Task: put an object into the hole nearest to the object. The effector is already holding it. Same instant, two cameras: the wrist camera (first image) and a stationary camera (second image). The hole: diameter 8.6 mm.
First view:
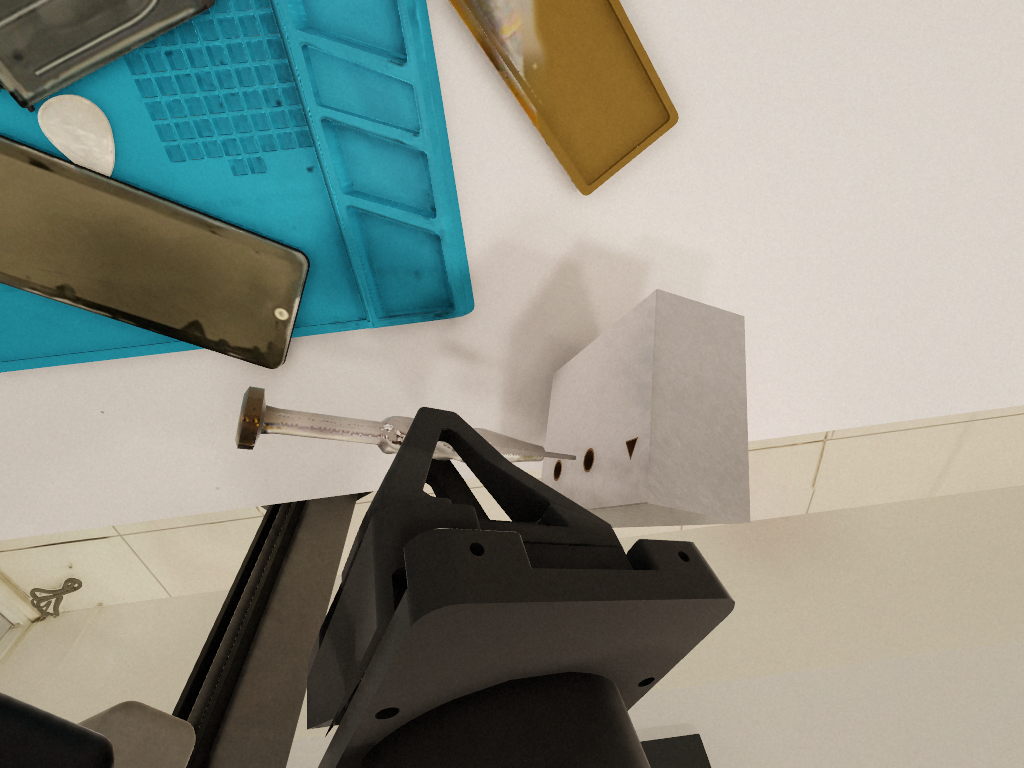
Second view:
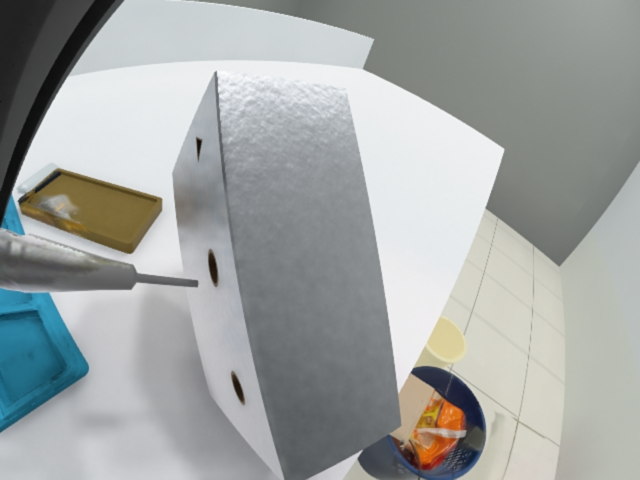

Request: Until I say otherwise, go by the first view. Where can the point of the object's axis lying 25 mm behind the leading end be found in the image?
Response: (526, 452)
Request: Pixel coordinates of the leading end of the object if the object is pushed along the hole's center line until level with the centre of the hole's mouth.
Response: (585, 460)
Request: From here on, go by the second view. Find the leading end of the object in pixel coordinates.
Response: (197, 283)
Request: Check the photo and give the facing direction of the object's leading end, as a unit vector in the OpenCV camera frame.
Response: [0.77, 0.14, 0.63]
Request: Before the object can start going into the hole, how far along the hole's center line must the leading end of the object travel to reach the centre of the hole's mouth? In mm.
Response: 4.9 mm
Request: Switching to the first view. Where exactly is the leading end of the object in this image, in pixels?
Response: (574, 457)
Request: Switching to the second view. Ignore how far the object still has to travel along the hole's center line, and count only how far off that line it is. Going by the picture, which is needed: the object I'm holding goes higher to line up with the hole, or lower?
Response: higher
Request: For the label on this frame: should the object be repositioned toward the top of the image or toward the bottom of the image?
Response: Top
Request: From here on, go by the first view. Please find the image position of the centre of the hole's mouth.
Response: (588, 460)
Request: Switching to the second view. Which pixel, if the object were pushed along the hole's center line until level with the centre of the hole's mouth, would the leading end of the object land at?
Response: (214, 280)
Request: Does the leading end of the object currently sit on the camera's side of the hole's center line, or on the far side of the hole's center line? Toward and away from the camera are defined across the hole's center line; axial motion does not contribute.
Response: Far side
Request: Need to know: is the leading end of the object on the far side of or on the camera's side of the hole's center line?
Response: Far side
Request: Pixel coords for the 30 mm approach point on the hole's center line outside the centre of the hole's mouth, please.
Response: (103, 284)
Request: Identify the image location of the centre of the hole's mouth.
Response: (212, 268)
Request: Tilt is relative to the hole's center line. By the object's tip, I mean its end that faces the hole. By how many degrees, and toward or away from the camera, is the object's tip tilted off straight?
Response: 8 degrees, away from the camera.
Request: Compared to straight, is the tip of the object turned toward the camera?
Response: No
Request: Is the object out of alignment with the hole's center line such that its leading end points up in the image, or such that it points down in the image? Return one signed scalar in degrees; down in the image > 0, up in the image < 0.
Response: 14
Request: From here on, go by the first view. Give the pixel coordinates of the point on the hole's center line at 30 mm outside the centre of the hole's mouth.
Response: (522, 446)
